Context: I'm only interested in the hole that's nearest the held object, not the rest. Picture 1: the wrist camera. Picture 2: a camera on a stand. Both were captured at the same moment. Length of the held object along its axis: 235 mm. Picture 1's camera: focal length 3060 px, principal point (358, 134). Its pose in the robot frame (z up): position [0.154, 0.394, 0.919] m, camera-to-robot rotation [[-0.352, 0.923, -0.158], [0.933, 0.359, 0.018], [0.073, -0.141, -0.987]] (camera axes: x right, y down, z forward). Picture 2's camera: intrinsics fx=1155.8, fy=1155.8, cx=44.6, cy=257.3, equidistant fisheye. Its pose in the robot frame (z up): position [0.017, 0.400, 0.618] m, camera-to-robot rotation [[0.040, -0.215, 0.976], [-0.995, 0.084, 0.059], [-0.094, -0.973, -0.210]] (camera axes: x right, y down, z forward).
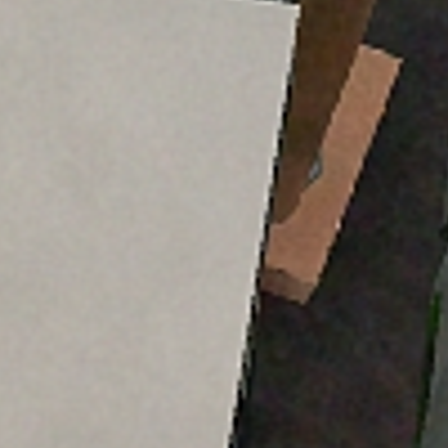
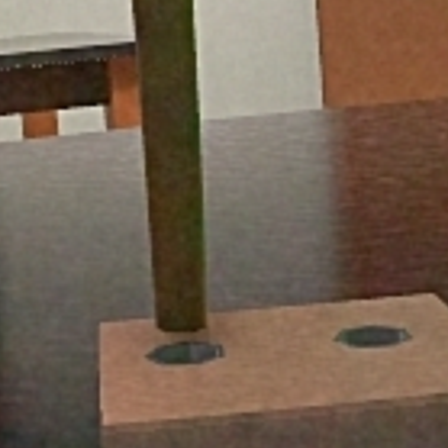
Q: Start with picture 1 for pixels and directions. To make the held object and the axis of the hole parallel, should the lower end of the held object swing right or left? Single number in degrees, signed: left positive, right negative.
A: 1
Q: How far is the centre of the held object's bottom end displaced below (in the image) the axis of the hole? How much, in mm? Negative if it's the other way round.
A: 5
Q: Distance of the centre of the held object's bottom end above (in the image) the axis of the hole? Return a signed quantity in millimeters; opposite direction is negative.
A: -5
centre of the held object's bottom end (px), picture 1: (275, 203)
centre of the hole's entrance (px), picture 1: (293, 161)
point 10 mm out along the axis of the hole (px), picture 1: (298, 149)
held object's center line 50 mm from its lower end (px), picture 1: (292, 135)
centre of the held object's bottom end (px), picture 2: (182, 325)
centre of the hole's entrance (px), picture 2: (185, 353)
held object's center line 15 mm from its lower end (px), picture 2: (173, 150)
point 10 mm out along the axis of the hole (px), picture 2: (177, 232)
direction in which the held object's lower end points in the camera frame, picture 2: [0.08, 0.97, 0.21]
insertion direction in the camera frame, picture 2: [0.09, 0.97, 0.21]
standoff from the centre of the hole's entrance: 1 mm
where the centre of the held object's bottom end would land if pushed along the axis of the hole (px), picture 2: (183, 335)
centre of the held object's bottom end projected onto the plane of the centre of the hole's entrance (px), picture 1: (275, 204)
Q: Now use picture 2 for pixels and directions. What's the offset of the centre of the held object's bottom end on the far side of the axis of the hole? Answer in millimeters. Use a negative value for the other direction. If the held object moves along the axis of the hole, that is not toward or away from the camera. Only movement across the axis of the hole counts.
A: 5
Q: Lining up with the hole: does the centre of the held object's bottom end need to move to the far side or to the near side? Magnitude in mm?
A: near side, 5 mm
